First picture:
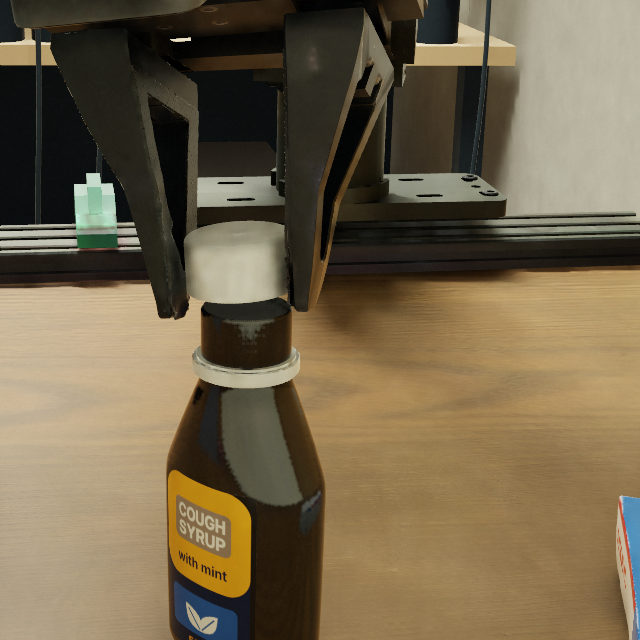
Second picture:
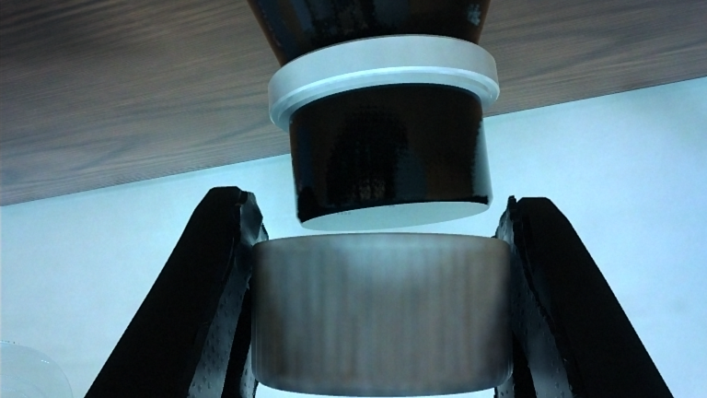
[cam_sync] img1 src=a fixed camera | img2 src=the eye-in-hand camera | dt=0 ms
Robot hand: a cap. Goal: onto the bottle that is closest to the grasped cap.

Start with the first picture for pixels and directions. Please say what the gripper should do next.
Tilt the cap's rear end 4.5 deg right, pivoting on its leading end. Shift the cap 1.4 mm right and 4.7 mm to the near side. Then slide it straight on.
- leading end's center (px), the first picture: [241, 287]
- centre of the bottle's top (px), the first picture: [246, 305]
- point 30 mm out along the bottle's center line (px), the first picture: [248, 199]
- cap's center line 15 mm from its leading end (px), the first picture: [238, 234]
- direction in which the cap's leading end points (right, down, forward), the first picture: [0.05, 0.95, 0.31]
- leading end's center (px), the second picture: [379, 246]
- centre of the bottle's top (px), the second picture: [394, 218]
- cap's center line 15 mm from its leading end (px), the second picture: [381, 375]
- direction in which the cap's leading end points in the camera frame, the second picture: [-0.01, -0.99, 0.17]
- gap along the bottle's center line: 3.8 mm
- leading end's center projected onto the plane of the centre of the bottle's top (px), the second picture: [376, 215]
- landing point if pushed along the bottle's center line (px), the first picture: [241, 300]
